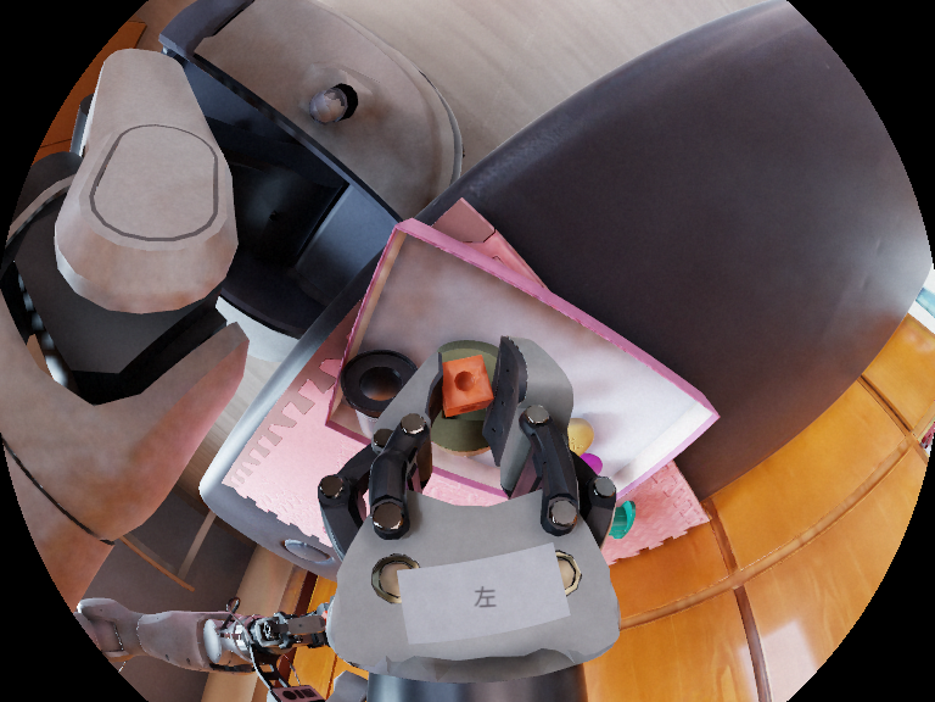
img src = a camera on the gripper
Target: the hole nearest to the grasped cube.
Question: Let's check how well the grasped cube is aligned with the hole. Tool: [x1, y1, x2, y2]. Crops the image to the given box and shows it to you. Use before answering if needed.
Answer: [380, 340, 510, 470]
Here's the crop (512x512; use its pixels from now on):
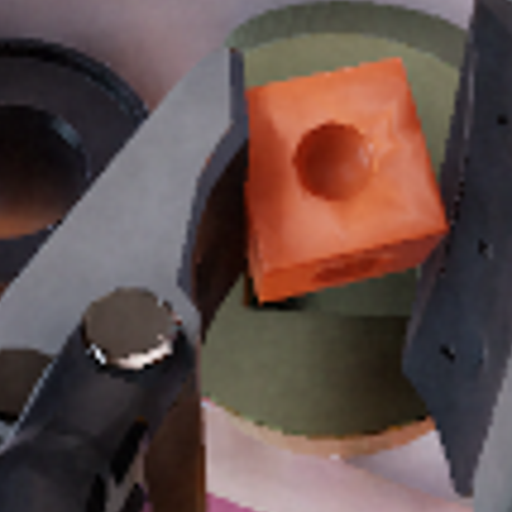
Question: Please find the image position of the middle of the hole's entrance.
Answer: (334, 226)
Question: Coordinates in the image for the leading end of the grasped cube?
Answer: (320, 205)
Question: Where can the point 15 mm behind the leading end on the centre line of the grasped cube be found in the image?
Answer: (331, 173)
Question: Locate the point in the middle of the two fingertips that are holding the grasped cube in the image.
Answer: (334, 78)
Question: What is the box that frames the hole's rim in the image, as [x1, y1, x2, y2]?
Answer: [241, 139, 424, 316]
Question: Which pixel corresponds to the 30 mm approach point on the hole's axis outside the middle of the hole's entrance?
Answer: (332, 159)
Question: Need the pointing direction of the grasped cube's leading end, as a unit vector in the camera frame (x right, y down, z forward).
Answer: [-0.10, 0.35, 0.93]
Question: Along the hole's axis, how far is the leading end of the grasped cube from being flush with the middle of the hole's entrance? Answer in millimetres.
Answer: Can't tell exactly from nearly end-on: roughly 6 to 24 mm. A side view would help.
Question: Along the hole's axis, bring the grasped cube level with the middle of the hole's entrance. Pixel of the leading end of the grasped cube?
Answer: (323, 242)
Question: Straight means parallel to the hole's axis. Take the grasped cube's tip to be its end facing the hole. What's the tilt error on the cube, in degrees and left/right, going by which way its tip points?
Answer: 6° left
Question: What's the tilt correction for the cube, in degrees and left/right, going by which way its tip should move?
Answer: 6° right
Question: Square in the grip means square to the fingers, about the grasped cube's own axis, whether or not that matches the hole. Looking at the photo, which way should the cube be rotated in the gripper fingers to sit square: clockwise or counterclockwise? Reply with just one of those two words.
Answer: clockwise
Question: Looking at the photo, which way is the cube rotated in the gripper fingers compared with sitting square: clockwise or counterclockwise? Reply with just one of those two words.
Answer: counterclockwise
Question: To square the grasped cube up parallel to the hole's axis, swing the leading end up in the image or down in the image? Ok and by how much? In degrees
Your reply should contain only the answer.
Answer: Down, 2°
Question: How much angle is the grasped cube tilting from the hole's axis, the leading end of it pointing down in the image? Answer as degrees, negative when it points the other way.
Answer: -2
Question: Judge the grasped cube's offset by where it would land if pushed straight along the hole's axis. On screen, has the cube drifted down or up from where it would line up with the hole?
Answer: Down
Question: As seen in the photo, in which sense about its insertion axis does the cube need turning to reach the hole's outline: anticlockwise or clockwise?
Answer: clockwise
